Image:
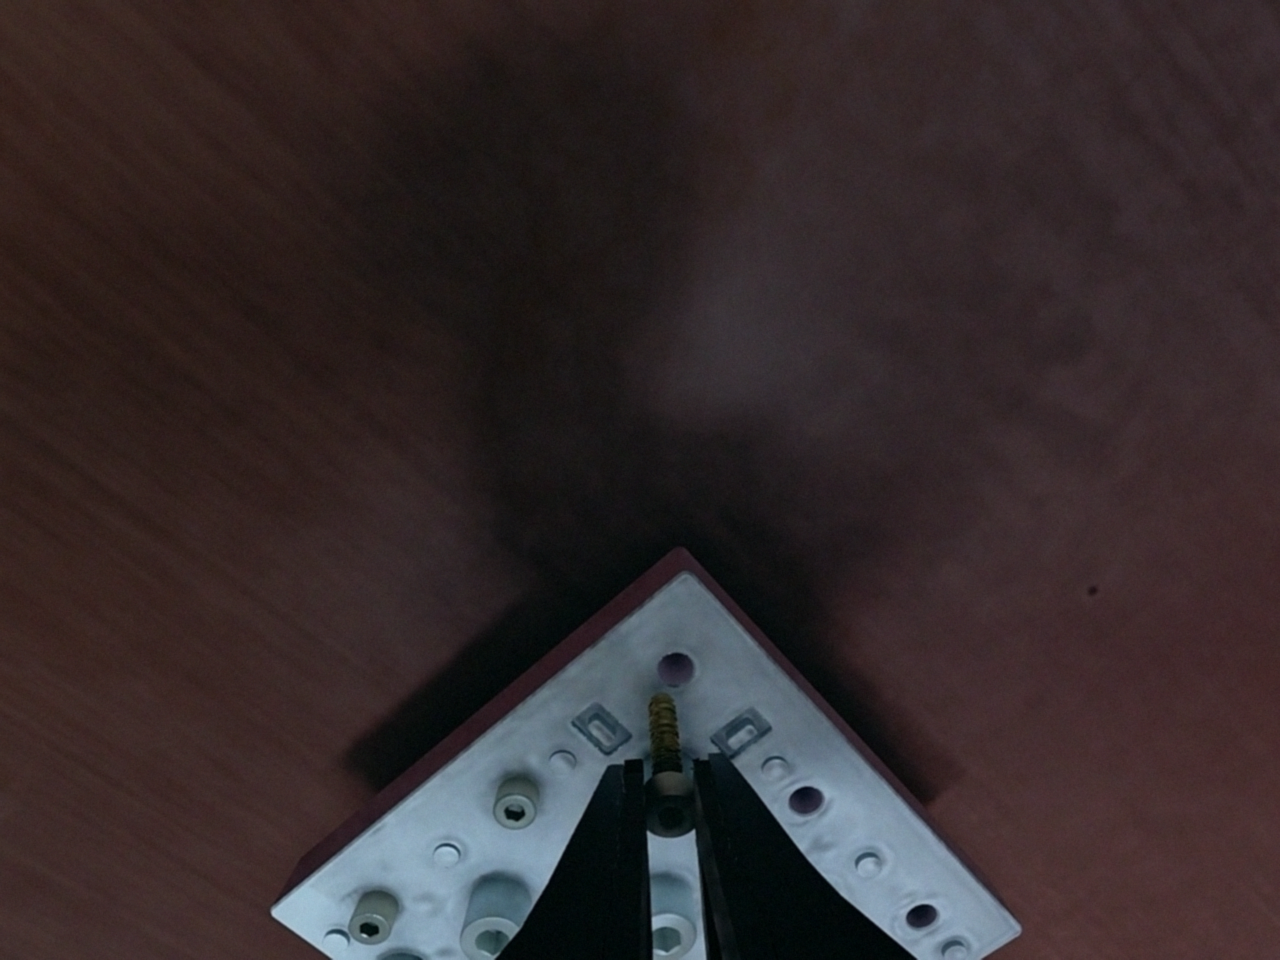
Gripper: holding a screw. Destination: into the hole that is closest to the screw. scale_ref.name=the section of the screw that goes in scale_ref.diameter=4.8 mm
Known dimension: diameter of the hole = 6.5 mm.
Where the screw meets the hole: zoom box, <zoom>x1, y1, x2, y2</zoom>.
<zoom>530, 630, 750, 850</zoom>
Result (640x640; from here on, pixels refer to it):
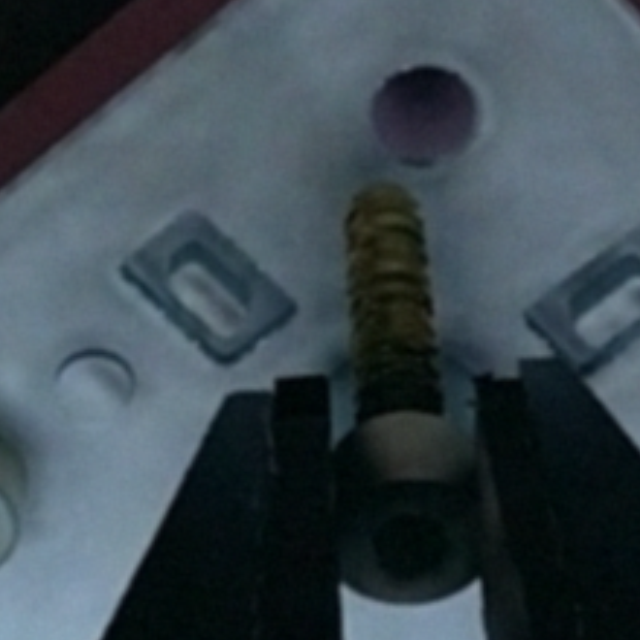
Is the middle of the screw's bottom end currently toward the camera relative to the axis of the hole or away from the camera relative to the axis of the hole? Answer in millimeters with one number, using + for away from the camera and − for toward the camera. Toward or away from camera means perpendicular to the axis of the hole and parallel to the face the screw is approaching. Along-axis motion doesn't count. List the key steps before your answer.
Leading end at (381, 204), hole at (424, 116)
Gap along the axis ≈ 1.9 mm
Pushed straight in, it lands at (379, 186)
Its miss has a component of 63.2 px away from the camera
Scale that way ≈ 14.05 px/mm
Offset = 63.2 / 14.05 = 4.5 mm
Answer: +4.5
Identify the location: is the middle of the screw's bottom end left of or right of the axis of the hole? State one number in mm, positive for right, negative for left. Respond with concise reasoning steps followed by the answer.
Leading end at (381, 204), hole at (424, 116)
Gap along the axis ≈ 1.9 mm
Pushed straight in, it lands at (379, 186)
Its miss has a component of 53.4 px left
Scale that way ≈ 16.08 px/mm
Offset = 53.4 / 16.08 = 3.3 mm
Answer: -3.3
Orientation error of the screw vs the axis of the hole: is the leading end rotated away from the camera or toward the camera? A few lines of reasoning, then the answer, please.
If it were straight, the screw would be seen about 35° from end-on
It's seen about 39° from end-on
Its tail end leans 39 - 35 = 4° away from the camera, so its leading end points toward the camera
Answer: toward
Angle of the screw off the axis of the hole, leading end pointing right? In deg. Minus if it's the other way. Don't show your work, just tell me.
+1
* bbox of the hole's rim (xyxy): [371, 69, 476, 162]
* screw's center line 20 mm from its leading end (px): (403, 468)
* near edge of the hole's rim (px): (417, 69)
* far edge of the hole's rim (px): (430, 162)
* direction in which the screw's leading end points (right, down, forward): [-0.02, -0.33, 0.94]
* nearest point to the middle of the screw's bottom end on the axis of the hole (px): (426, 133)
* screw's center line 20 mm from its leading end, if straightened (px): (408, 446)
